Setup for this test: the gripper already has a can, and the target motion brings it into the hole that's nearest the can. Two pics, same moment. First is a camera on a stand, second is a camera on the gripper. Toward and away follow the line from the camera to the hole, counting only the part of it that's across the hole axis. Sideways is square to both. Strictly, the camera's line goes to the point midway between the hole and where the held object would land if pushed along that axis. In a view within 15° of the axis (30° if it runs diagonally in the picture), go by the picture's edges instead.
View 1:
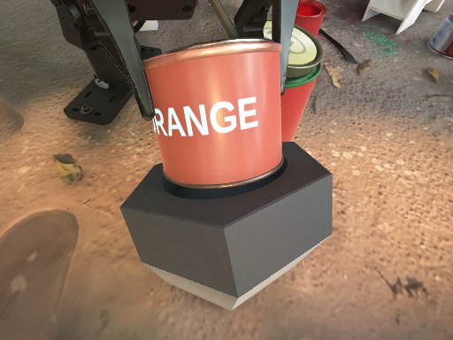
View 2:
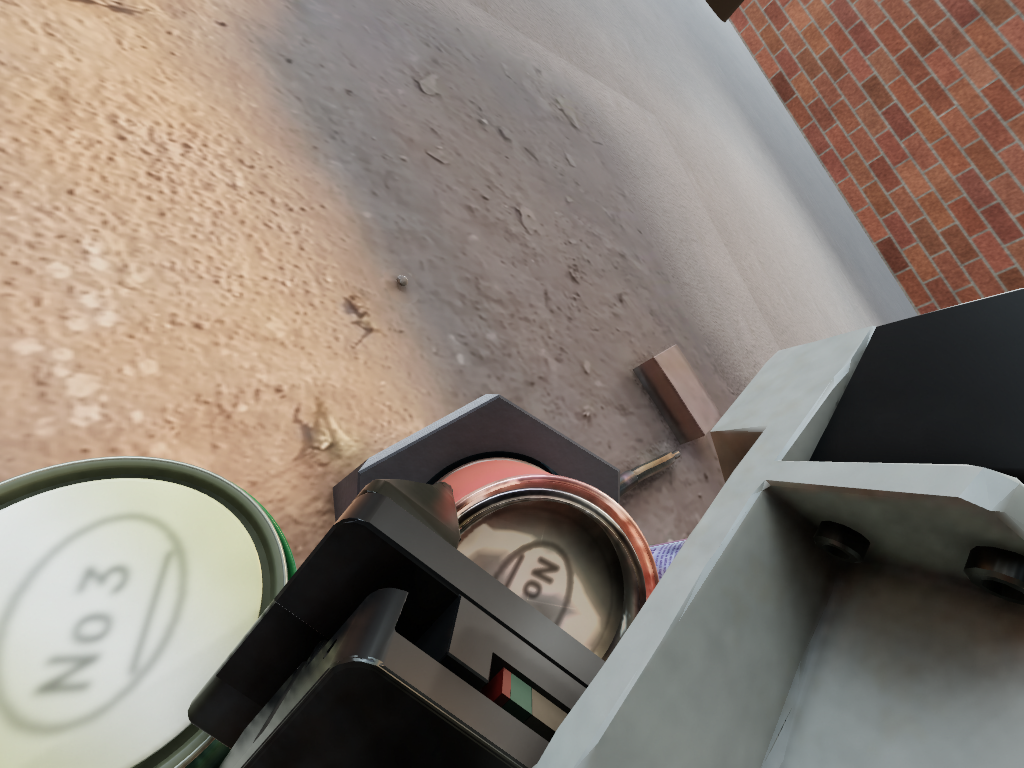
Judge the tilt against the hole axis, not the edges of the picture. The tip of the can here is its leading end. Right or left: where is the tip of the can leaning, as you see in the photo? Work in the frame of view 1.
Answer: left
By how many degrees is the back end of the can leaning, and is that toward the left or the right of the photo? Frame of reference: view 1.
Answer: 3°, toward the right.
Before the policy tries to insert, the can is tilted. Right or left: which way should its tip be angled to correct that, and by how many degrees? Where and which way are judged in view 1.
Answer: Right, 3 degrees
